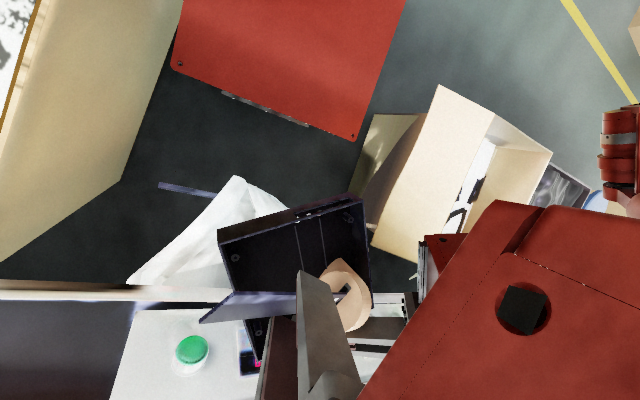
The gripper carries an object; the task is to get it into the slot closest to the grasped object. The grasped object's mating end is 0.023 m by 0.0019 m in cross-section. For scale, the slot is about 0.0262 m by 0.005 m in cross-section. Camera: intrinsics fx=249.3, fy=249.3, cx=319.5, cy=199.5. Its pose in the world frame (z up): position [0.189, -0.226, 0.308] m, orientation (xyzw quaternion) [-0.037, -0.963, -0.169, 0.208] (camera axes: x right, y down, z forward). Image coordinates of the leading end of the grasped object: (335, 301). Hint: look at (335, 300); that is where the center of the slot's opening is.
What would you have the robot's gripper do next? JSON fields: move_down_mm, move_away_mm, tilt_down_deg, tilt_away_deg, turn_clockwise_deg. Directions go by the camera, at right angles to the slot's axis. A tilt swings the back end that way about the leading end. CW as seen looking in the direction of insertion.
{"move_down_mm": -0.6, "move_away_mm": -0.1, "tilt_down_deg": -1, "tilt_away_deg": 0, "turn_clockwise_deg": -13}
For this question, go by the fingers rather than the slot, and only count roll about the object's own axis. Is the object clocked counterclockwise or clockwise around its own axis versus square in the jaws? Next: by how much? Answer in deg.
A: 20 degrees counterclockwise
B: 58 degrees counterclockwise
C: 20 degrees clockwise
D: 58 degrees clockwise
C
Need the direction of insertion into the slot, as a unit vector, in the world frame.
[-0.73, 0.57, -0.37]
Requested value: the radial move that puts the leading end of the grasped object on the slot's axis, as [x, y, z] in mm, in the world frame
[-0.2, -0.5, -0.3]
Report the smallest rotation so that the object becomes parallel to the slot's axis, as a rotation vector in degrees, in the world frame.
[1, 0, 0]
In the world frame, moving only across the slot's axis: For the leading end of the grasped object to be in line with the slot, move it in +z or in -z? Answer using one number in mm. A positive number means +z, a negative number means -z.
-0.3
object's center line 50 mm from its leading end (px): (295, 303)
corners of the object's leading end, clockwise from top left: (323, 308), (346, 292), (347, 294), (324, 310)
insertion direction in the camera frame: [0.51, 0.31, 0.80]
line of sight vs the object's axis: 28 degrees
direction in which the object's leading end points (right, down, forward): [0.51, 0.30, 0.80]
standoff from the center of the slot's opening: 0.2 mm
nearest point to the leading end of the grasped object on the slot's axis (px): (335, 300)
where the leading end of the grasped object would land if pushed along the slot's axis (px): (335, 301)
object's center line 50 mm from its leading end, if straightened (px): (295, 302)
